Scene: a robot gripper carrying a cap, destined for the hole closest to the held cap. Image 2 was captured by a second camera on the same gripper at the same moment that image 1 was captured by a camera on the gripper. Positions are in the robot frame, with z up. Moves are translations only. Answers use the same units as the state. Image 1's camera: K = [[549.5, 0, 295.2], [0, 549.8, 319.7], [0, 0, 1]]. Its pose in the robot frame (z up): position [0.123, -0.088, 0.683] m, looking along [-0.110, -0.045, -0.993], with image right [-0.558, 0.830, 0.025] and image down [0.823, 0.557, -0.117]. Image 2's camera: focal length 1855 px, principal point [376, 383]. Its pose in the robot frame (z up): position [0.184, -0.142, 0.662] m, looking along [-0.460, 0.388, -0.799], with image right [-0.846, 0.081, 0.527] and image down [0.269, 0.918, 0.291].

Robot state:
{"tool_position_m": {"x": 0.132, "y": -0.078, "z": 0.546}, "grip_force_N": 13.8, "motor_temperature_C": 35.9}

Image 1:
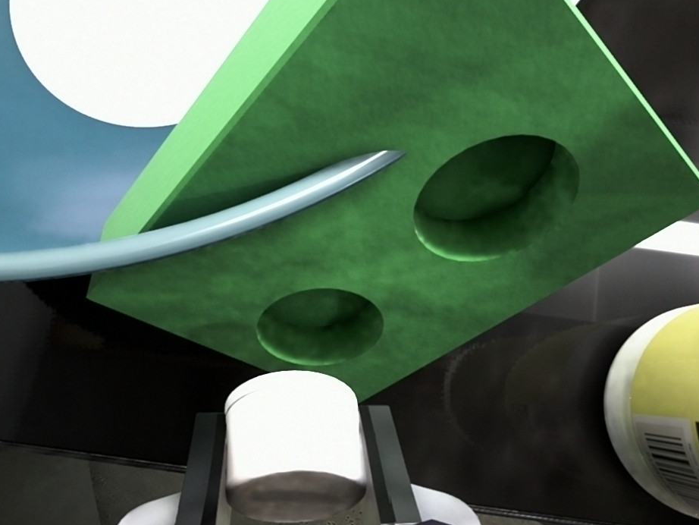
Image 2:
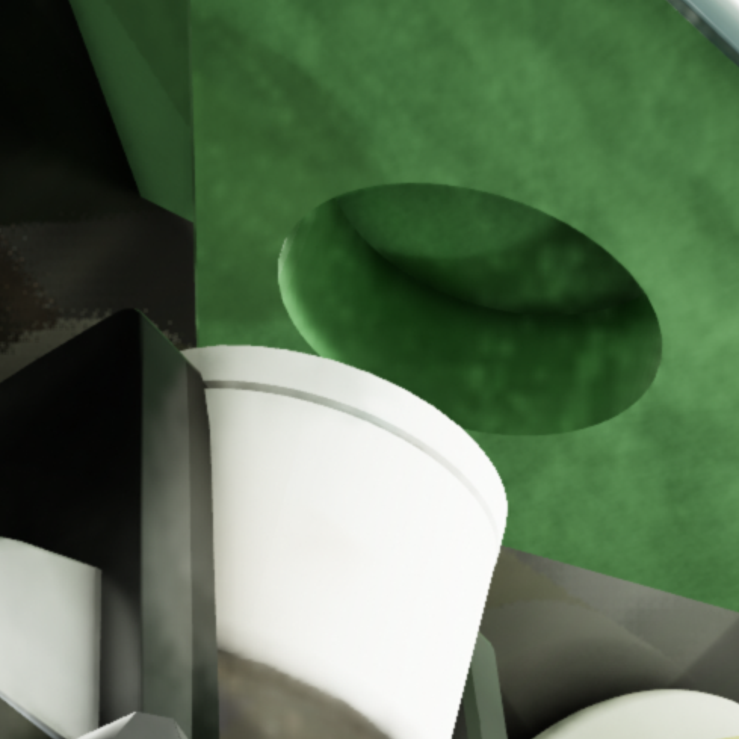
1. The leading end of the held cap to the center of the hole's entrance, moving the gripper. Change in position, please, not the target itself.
{"x": -0.020, "y": -0.004, "z": -0.008}

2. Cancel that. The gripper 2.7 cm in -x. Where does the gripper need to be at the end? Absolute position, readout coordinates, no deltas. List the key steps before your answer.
Now at {"x": 0.132, "y": -0.078, "z": 0.546}
Move by {"x": -0.027, "y": 0.000, "z": 0.000}
x: 0.132 - 0.027 = 0.105
y: -0.078 + 0.000 = -0.078
z: 0.546 + 0.000 = 0.546
=> {"x": 0.105, "y": -0.078, "z": 0.546}
